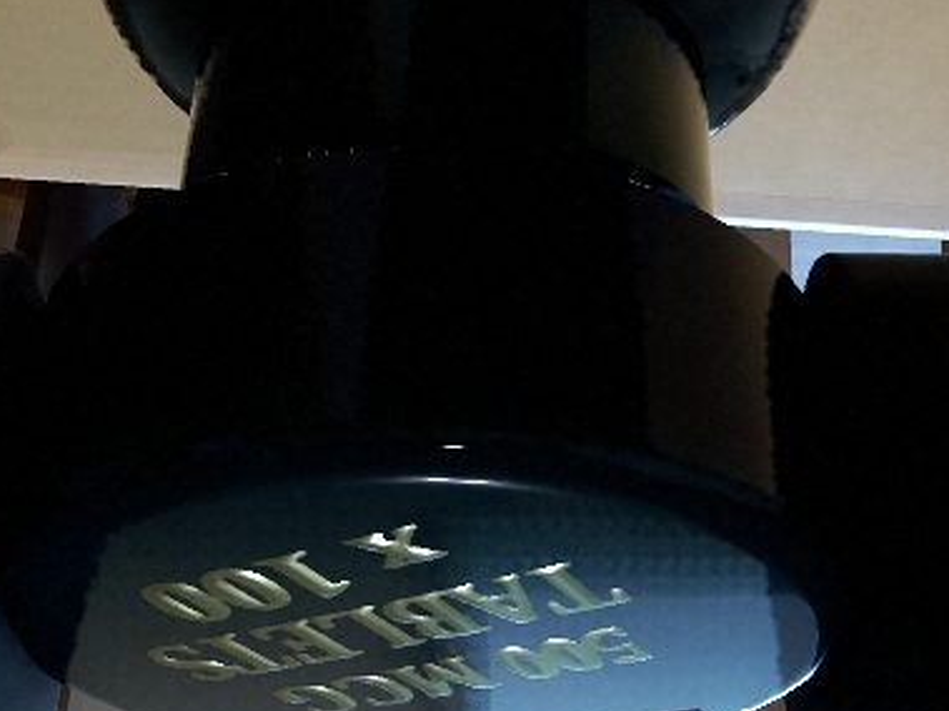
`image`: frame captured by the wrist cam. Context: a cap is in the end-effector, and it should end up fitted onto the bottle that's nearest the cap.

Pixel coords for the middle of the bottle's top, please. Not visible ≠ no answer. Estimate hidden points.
[445, 258]
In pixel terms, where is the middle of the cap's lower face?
[433, 379]
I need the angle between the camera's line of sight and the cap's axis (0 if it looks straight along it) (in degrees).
60.5
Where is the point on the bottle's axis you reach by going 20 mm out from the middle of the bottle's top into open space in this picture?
[431, 626]
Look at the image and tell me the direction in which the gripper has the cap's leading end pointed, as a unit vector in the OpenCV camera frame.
[0.01, -0.77, 0.64]
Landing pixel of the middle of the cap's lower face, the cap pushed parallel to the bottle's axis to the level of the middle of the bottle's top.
[439, 240]
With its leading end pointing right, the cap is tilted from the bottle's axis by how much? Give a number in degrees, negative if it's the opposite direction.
-0.4
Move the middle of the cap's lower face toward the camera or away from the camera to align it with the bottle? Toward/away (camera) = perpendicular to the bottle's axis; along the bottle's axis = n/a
away
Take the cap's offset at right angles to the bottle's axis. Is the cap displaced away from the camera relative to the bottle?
No
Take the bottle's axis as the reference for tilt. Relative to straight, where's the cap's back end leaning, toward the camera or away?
It's leaning toward the camera.
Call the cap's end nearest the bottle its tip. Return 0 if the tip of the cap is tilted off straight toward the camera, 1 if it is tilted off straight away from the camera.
1
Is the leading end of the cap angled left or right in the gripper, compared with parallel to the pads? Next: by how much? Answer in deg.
2.1° right
